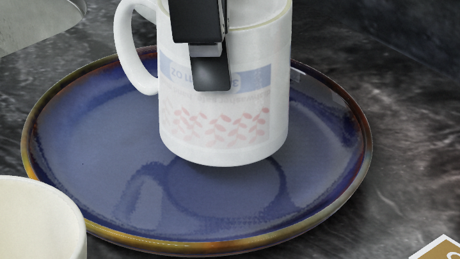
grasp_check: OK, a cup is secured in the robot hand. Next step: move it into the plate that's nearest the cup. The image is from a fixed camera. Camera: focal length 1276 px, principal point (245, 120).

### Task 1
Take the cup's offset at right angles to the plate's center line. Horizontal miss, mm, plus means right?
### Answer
16.4 mm
